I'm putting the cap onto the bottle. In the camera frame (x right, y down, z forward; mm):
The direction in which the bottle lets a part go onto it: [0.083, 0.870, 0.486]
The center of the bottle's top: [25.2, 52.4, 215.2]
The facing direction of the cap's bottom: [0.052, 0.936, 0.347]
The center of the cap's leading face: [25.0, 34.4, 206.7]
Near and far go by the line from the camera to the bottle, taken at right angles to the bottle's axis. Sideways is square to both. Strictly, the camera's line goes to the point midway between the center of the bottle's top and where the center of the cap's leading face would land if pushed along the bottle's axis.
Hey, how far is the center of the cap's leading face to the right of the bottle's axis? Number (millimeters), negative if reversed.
1.3
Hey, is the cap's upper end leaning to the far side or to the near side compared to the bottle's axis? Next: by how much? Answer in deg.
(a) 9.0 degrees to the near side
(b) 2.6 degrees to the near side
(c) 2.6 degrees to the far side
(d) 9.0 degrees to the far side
d
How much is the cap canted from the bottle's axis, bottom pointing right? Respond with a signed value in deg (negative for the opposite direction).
-1.0
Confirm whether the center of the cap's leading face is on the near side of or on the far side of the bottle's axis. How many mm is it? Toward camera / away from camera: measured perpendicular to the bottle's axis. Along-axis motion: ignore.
Far side, 1.4 mm
